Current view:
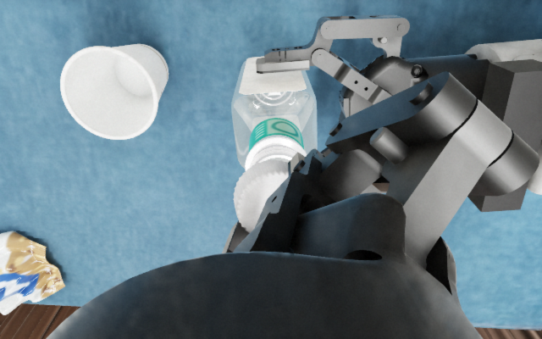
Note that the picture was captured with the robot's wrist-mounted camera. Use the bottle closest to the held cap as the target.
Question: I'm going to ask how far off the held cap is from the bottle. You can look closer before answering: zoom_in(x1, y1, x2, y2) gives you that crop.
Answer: zoom_in(200, 120, 350, 270)
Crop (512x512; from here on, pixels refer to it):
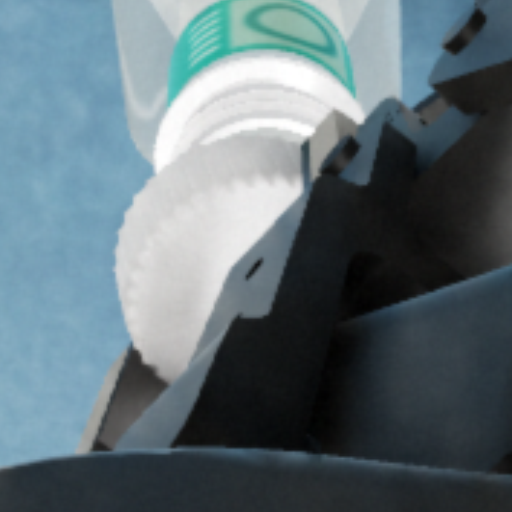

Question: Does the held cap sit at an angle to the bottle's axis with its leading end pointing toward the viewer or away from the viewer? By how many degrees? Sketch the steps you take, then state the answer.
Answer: Leading end at [242, 251]
10 mm back along its center line: [256, 285]
If it were straight, that would be at [242, 290]
The difference has a component of 3.6 px toward the viewer
At about 6.16 px/mm, that's 3.6 / 6.16 = 0.6 mm
Its rear end leans asin(0.6 / 10) = 3° that way, so its leading end points away from the viewer
Answer: 3° away

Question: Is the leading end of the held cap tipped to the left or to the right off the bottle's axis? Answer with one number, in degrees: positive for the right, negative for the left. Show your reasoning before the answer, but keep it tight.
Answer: Leading end at [242, 251]
10 mm back along its center line: [256, 285]
If it were straight, that would be at [242, 290]
The difference has a component of 13.7 px to the right
At about 7.36 px/mm, that's 13.7 / 7.36 = 1.9 mm
Its rear end leans asin(1.9 / 10) = 11° that way, so its leading end points to the left
Answer: -11

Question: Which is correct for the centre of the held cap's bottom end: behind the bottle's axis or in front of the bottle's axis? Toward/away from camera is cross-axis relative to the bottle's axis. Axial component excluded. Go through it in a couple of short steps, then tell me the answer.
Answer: Leading end at [242, 251], bottle at [266, 203]
Gap along the axis ≈ 22.1 mm
Pushed straight on, it lands at [242, 177]
Its miss has a component of 26.6 px toward the viewer
Scale that way ≈ 5.48 px/mm
Offset = 26.6 / 5.48 = 4.9 mm
Answer: in front
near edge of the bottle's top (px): [264, 117]
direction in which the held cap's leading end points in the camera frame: [-0.19, -0.41, 0.89]
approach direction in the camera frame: [0.00, -0.47, 0.88]
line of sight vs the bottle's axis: 30°
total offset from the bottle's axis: 6.1 mm
